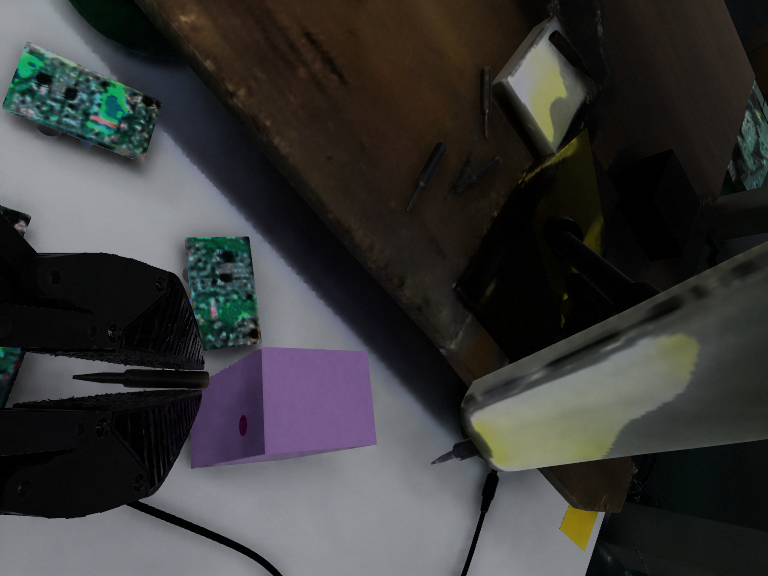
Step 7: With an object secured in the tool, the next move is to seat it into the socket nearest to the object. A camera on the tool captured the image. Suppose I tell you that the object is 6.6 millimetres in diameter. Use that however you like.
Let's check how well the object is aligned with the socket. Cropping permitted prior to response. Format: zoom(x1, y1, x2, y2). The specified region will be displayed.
zoom(120, 270, 300, 450)
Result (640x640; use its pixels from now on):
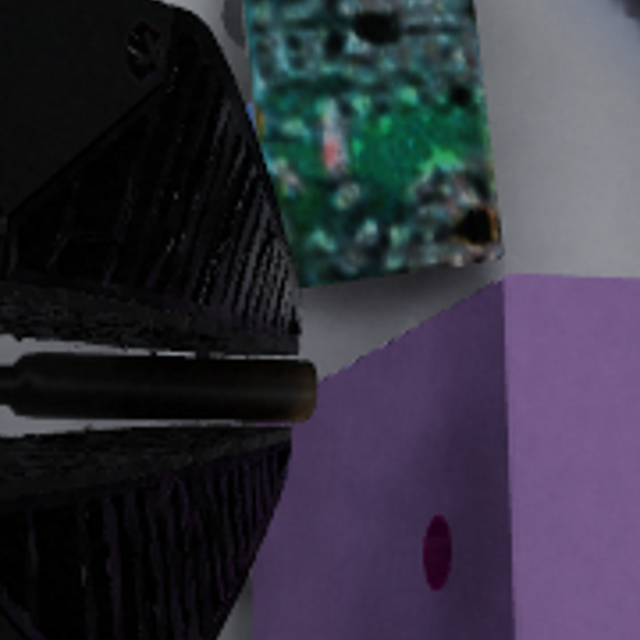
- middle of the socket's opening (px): (437, 553)
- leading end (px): (308, 391)
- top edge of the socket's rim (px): (438, 519)
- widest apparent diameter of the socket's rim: 68 px
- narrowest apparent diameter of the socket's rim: 25 px
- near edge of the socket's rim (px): (450, 553)
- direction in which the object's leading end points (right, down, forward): [0.80, 0.13, 0.58]
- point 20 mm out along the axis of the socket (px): (257, 562)

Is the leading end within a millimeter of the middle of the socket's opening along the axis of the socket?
no
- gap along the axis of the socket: 16.6 mm
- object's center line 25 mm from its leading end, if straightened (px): (58, 390)
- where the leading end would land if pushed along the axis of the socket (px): (454, 391)

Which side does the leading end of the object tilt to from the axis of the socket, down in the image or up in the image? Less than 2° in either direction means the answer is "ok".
ok

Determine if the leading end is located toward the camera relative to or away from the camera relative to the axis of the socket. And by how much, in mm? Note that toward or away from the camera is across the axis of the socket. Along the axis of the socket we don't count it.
toward, 3.4 mm
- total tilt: 1.1°
